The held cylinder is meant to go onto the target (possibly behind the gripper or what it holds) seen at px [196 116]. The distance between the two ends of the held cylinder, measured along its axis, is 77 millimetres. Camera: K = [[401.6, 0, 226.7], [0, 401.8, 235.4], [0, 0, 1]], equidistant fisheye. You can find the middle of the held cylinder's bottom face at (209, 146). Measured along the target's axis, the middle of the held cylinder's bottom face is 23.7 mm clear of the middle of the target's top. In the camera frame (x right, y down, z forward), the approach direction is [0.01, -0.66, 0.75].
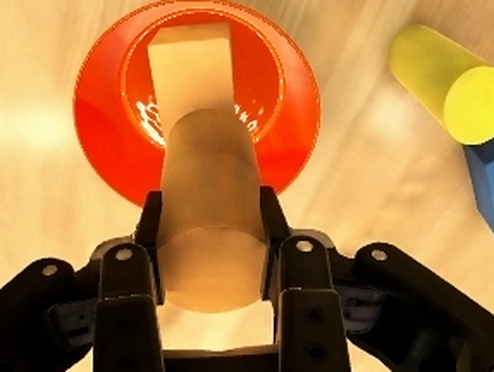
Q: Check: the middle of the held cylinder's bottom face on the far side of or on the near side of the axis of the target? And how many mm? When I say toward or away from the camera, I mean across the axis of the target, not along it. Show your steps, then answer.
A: Leading end at (209, 146), target at (196, 116)
Gap along the axis ≈ 23.7 mm
Pushed straight on, it lands at (212, 123)
Its miss has a component of 5.4 px to the far side
Scale that way ≈ 1.82 px/mm
Offset = 5.4 / 1.82 = 3.0 mm
Answer: Far side, 3.0 mm
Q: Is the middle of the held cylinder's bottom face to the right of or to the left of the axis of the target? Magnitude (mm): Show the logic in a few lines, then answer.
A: Leading end at (209, 146), target at (196, 116)
Gap along the axis ≈ 23.7 mm
Pushed straight on, it lands at (212, 123)
Its miss has a component of 16.4 px right
Scale that way ≈ 2.04 px/mm
Offset = 16.4 / 2.04 = 8.0 mm
Answer: Right, 8.0 mm
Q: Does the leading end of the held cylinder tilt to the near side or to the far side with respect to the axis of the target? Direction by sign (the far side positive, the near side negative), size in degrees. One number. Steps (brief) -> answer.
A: Leading end at (209, 146)
50 mm back along its center line: (213, 217)
If it were straight, that would be at (203, 218)
The difference has a component of 1.3 px to the near side
At about 2.27 px/mm, that's 1.3 / 2.27 = 0.6 mm
Its rear end leans asin(0.6 / 50) = 1° that way, so its leading end points to the far side
Answer: +1
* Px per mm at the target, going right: 2.0
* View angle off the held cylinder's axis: 29°
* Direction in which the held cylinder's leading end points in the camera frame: [-0.06, -0.66, 0.75]
